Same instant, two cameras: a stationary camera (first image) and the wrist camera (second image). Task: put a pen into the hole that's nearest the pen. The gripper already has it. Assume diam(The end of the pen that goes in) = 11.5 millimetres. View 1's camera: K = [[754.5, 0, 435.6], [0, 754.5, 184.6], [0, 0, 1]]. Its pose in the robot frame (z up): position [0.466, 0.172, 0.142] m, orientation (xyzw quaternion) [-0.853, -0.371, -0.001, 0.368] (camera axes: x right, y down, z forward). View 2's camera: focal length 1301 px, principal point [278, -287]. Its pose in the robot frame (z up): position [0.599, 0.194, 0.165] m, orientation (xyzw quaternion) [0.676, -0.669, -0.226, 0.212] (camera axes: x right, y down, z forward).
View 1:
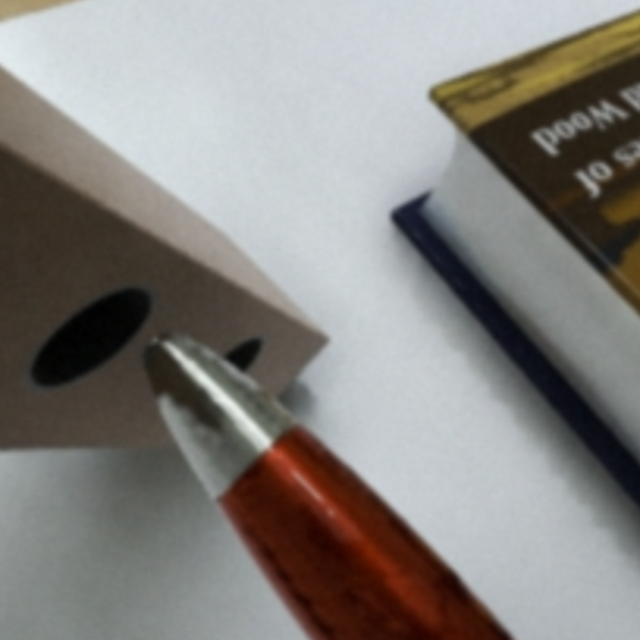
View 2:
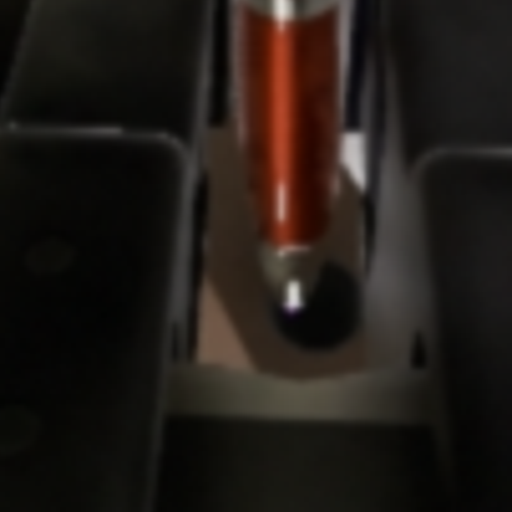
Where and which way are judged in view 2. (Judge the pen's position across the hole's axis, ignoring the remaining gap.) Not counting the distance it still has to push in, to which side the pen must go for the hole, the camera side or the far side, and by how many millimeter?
To the far side, 2 mm.
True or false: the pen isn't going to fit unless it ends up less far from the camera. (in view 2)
False
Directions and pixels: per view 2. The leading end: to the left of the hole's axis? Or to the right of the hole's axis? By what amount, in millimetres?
Left, 3 mm
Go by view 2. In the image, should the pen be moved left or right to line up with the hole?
Right
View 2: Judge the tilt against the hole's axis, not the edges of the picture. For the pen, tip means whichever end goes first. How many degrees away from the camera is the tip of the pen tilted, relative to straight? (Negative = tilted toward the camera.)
-6.6°
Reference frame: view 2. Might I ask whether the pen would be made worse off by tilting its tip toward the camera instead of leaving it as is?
Yes
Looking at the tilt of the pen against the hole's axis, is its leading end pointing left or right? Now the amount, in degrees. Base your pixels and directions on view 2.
Right, 1.2 degrees
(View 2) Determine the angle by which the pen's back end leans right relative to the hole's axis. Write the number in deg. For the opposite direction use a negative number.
-1.2
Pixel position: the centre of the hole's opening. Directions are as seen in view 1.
[94, 337]
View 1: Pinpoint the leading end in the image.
[156, 342]
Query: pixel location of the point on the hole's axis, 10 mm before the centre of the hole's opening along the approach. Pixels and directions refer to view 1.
[159, 411]
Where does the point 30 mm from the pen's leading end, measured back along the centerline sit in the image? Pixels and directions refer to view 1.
[369, 587]
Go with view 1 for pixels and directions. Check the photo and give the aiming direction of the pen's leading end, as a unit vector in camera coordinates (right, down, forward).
[-0.70, -0.69, 0.17]
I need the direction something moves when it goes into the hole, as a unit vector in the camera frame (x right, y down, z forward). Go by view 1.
[-0.72, -0.63, 0.27]
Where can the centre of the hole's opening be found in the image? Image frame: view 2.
[316, 303]
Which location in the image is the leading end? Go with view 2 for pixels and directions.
[292, 297]
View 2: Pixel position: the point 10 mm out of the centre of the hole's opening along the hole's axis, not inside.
[318, 261]
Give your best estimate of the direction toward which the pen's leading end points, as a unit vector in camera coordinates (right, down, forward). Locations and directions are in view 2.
[0.01, 0.87, 0.49]
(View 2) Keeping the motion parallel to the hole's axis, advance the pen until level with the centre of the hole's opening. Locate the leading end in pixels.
[291, 317]
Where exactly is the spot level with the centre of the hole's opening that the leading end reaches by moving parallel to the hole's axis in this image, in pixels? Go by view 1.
[125, 307]
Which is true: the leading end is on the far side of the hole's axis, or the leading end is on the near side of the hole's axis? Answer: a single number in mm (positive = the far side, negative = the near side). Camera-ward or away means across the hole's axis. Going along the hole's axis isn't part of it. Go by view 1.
-1
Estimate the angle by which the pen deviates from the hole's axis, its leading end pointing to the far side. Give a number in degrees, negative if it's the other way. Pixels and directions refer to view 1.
-6.7
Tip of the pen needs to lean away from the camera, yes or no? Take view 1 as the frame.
Yes
